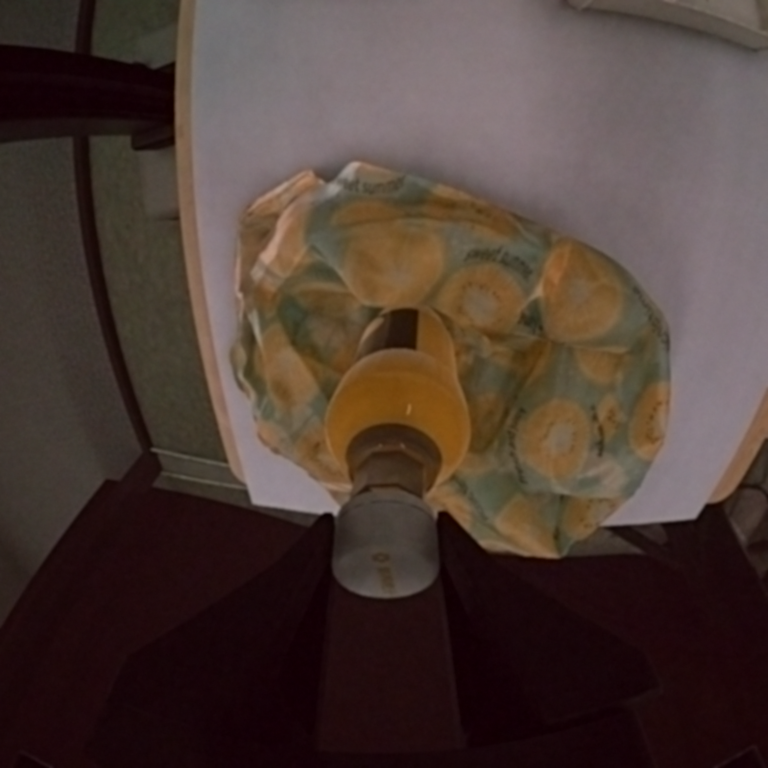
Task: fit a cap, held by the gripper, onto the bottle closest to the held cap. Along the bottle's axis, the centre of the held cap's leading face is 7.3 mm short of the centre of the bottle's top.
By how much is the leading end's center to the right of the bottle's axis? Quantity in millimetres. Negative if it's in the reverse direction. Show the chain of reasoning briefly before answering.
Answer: Leading end at (386, 523), bottle at (387, 509)
Gap along the axis ≈ 7.3 mm
Pushed straight on, it lands at (388, 506)
Its miss has a component of 0.2 px right
Scale that way ≈ 3.08 px/mm
Offset = 0.2 / 3.08 = 0.1 mm
Answer: 0.1
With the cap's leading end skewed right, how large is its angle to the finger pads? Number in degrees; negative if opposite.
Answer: 1
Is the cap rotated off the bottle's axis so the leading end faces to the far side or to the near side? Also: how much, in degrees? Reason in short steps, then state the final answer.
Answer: If it were straight, the cap would be seen about 51° from end-on
It's seen about 52° from end-on
Its tail end leans 52 - 51 = 1° to the far side, so its leading end points to the near side
Answer: near side, 1°
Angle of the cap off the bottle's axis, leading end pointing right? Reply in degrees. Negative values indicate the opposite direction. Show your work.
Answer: Leading end at (386, 523)
10 mm back along its center line: (385, 549)
If it were straight, that would be at (382, 548)
The difference has a component of 3.2 px right
At about 3.42 px/mm, that's 3.2 / 3.42 = 0.9 mm
Its tail end leans asin(0.9 / 10) = 5° that way, so its leading end points left
Answer: -5
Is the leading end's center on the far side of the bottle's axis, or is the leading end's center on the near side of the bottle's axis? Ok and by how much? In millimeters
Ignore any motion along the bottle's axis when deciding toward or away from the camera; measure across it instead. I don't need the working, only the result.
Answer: near side, 1.7 mm
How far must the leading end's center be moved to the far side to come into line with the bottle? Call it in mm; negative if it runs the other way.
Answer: 1.7
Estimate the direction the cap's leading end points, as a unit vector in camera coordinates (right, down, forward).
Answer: [0.01, -0.52, 0.86]
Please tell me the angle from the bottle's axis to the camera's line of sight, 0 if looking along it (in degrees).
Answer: 49°
